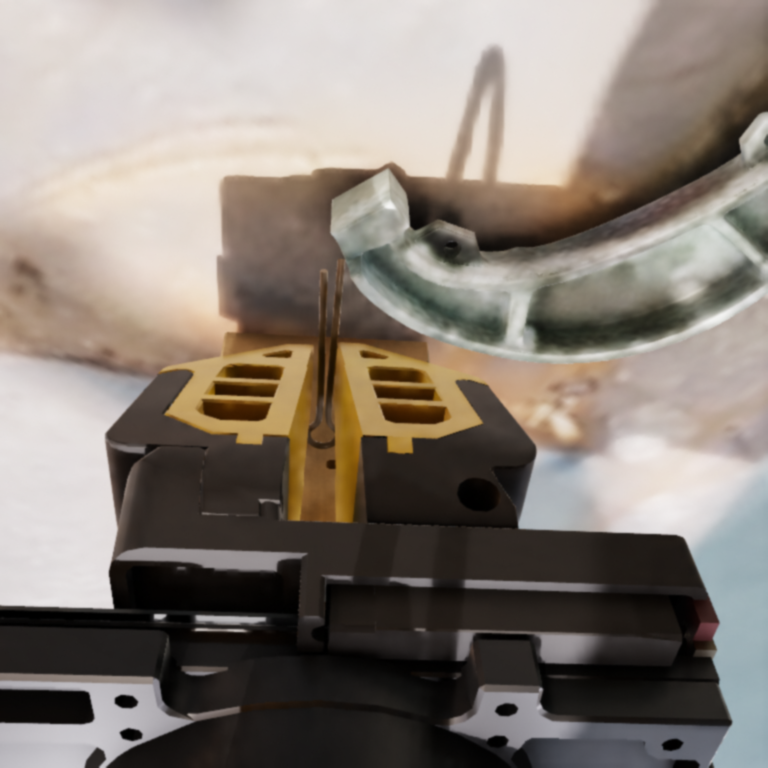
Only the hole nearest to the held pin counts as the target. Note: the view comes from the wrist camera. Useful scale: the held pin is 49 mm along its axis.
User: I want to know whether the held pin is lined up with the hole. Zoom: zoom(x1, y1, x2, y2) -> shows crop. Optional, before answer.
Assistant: zoom(240, 340, 400, 500)
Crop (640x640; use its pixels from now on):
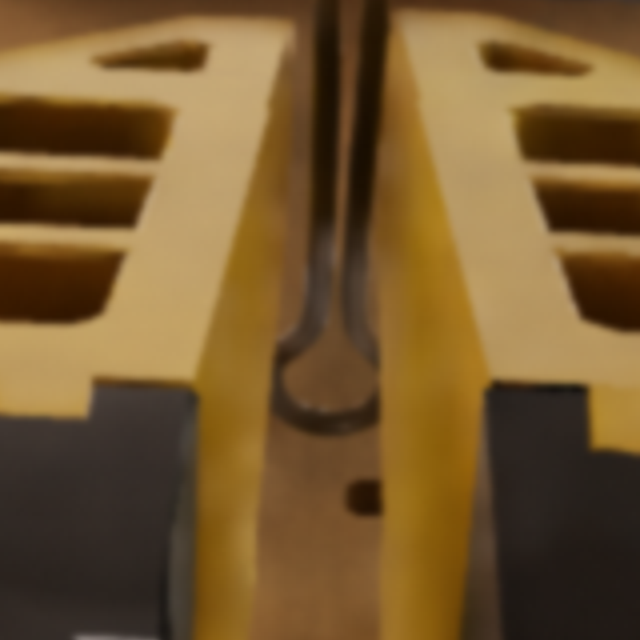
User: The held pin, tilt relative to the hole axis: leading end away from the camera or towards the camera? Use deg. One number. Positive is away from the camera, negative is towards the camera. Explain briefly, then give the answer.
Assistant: Leading end at (328, 433)
20 mm back along its center line: (343, 153)
If it were straight, that would be at (342, 159)
The difference has a component of 6.6 px away from the camera
At about 11.83 px/mm, that's 6.6 / 11.83 = 0.6 mm
Its tail end leans asin(0.6 / 20) = 2° that way, so its leading end points towards the camera
Answer: -2
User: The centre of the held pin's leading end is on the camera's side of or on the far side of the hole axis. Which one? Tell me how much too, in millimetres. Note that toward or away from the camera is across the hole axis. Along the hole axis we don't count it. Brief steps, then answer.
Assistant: Leading end at (328, 433), hole at (427, 498)
Gap along the axis ≈ 4.6 mm
Pushed straight in, it lands at (325, 491)
Its miss has a component of 1.1 px away from the camera
Scale that way ≈ 12.22 px/mm
Offset = 1.1 / 12.22 = 0.1 mm
Answer: 0.1 mm to the far side
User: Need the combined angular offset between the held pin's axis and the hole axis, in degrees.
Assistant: 2
